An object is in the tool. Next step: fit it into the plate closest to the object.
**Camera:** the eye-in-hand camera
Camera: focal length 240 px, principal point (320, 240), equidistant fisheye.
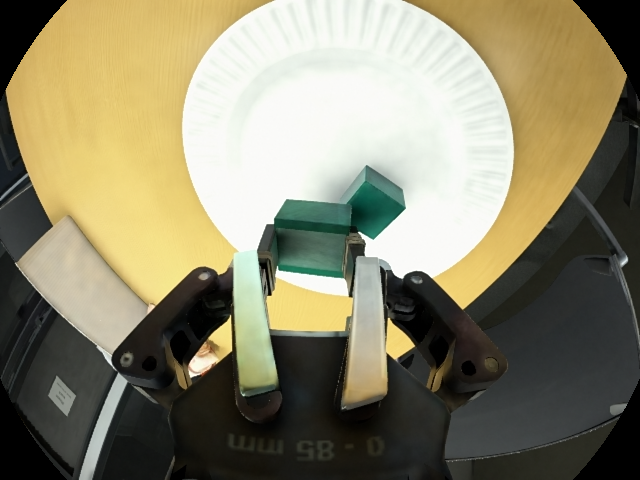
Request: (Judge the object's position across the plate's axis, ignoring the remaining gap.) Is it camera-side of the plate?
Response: No.
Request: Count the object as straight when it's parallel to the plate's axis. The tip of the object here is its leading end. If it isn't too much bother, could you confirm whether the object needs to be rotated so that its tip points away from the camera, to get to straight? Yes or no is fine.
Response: No
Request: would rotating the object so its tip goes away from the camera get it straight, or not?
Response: no
